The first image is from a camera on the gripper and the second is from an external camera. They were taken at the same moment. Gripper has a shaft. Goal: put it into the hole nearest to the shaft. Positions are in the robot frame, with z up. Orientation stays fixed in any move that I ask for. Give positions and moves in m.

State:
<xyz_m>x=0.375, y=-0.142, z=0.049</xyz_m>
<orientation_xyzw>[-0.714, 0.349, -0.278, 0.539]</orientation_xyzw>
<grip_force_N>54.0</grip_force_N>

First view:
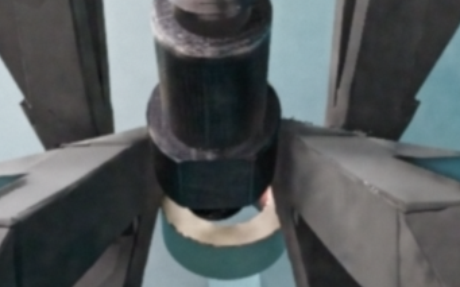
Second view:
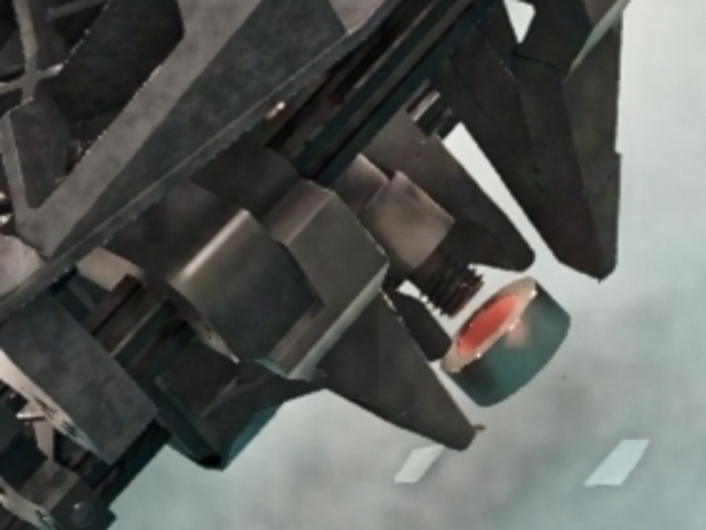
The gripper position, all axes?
x=0.375, y=-0.142, z=0.049
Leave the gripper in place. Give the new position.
x=0.375, y=-0.142, z=0.049
